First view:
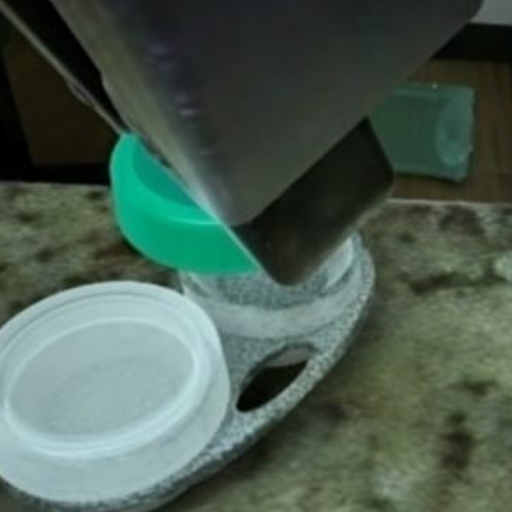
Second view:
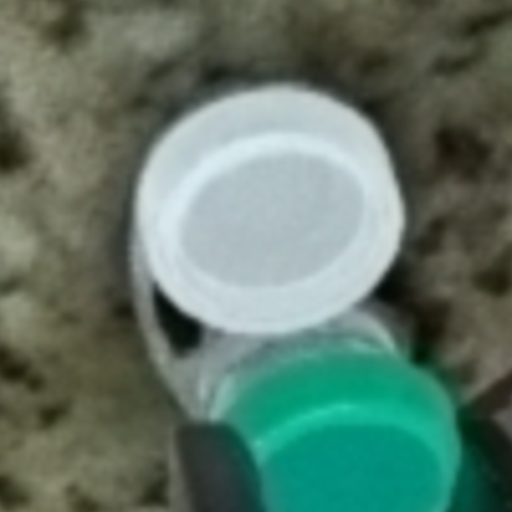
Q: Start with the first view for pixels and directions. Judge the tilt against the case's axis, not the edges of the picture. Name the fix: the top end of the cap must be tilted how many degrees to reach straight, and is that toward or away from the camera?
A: 2.7 degrees away from the camera
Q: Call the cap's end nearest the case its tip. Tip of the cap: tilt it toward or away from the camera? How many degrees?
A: Toward, 2.7°
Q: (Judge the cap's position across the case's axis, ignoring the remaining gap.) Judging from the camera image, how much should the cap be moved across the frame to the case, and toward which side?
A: 4.9 mm toward the right
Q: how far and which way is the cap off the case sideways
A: 4.9 mm left
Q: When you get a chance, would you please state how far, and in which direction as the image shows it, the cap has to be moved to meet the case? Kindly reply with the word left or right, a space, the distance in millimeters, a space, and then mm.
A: right 4.9 mm
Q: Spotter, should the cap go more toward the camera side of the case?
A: No
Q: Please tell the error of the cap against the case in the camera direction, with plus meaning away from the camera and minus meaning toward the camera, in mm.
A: -2.0 mm
